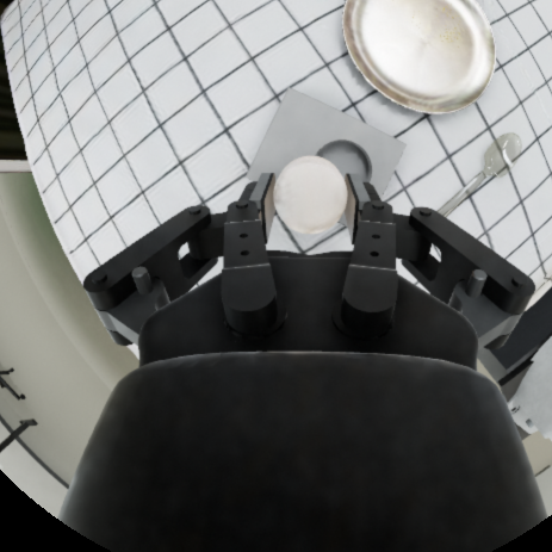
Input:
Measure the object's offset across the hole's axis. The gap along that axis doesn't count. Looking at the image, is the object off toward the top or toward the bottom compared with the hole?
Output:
It's off toward the bottom of the image.
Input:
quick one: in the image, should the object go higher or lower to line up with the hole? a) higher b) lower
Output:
a
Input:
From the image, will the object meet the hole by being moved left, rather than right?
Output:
No
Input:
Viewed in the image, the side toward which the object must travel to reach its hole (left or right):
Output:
Right
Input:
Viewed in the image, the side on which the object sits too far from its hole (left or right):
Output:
Left
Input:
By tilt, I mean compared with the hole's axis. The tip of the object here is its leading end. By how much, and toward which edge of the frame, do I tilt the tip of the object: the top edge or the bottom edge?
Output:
7° toward the bottom edge
